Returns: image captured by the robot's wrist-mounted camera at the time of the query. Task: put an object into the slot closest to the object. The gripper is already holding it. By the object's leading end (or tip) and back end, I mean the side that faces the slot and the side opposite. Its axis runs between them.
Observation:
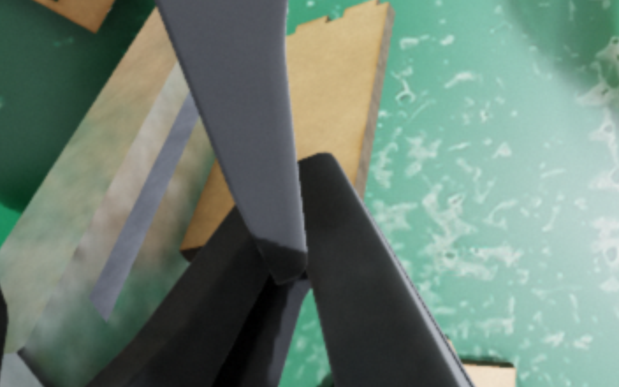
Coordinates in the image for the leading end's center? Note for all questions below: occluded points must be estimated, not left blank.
x=229, y=137
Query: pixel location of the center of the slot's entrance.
x=169, y=155
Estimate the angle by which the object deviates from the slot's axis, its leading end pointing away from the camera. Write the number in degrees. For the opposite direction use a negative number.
3
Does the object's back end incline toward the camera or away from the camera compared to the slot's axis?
toward
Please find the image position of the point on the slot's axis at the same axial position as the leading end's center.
x=180, y=152
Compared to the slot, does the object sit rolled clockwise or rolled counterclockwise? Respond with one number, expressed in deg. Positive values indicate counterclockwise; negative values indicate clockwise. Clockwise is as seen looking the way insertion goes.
2
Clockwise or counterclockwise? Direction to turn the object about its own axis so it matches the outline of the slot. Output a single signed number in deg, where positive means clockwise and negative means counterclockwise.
2
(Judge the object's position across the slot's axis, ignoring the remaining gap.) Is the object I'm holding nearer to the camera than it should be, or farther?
It's farther than it should be.
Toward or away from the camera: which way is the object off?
Away from the camera
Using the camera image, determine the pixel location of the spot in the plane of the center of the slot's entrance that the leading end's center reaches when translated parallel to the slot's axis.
x=220, y=140
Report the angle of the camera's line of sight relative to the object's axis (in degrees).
57°
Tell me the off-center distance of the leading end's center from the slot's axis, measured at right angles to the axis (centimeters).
1.7 cm
